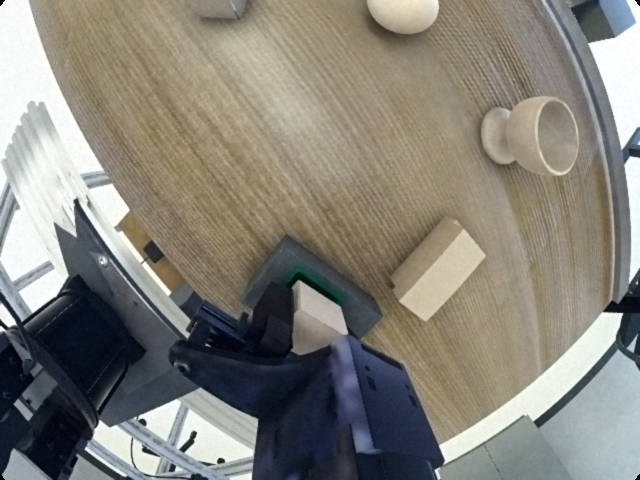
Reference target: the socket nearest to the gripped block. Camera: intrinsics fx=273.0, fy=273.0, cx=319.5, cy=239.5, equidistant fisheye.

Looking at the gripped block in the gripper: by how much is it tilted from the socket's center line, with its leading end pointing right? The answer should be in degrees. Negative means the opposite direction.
-1
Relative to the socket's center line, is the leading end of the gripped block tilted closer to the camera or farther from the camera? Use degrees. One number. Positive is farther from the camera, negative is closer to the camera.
1
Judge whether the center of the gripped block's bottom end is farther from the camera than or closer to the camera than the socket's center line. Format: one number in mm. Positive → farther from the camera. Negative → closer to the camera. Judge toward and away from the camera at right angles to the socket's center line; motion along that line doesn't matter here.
-1.6
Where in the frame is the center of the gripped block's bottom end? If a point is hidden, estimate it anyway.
(304, 312)
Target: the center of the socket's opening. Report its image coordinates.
(303, 303)
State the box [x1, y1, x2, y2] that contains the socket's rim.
[267, 270, 339, 332]
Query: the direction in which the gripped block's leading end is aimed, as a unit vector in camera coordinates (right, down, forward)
[-0.08, -0.29, 0.95]
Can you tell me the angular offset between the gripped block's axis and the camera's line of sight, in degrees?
32 degrees
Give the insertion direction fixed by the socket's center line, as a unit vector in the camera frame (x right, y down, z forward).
[-0.07, -0.30, 0.95]
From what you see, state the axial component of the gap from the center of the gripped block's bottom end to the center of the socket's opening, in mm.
12.1 mm
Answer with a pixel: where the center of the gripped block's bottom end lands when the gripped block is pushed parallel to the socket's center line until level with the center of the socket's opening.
(304, 301)
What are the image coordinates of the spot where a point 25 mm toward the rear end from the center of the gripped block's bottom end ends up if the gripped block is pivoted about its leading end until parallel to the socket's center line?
(305, 339)
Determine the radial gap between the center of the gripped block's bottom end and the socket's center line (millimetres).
1.7 mm
